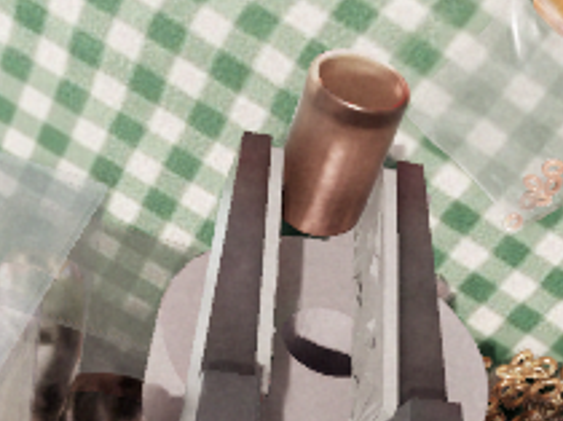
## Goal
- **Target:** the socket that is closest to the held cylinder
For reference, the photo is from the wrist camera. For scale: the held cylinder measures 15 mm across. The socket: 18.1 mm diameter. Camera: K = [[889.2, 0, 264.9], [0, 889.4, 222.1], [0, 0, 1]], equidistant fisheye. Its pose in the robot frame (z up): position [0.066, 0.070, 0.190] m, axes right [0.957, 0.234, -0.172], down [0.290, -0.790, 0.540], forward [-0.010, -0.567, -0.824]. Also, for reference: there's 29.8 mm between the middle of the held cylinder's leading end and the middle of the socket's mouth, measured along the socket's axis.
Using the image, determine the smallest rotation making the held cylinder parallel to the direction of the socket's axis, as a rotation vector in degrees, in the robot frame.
[-9, 0, 1]
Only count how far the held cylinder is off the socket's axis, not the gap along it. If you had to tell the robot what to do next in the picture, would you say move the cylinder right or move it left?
I'd say move it right.
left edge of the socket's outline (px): [283, 324]
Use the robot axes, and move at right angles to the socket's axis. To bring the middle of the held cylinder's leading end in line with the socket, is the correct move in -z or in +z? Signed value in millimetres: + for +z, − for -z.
-4.1
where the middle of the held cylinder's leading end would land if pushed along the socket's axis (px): [270, 339]
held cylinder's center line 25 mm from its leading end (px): [360, 82]
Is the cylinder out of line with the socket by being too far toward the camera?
Yes
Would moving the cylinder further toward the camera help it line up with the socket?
No
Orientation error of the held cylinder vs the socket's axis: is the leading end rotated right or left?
left
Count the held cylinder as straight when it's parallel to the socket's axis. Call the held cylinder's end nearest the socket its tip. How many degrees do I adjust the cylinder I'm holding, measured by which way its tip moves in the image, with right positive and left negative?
2°
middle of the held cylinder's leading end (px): [314, 205]
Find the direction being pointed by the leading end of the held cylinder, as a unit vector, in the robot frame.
[-0.02, -0.99, -0.16]
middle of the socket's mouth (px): [329, 341]
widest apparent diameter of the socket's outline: 99 px
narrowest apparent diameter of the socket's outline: 64 px
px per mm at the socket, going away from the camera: 3.5
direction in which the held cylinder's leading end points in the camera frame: [-0.22, 0.69, 0.69]
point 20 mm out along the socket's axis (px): [362, 257]
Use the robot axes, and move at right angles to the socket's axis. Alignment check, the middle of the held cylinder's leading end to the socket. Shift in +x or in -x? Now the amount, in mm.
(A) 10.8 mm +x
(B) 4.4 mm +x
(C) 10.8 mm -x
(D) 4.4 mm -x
A
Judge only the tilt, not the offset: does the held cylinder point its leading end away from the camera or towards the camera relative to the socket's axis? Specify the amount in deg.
away, 9°
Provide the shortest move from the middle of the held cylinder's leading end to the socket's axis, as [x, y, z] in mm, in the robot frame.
[10.8, 0.0, -4.1]
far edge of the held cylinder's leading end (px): [325, 177]
